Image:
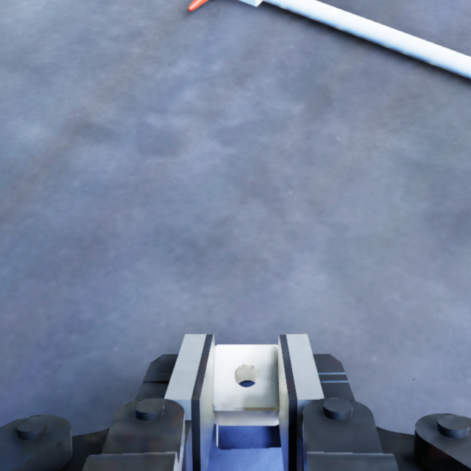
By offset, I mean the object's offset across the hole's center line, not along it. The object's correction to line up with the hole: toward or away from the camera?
Toward
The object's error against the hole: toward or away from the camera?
Away
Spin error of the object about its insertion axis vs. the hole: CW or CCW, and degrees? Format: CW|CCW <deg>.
CW 2
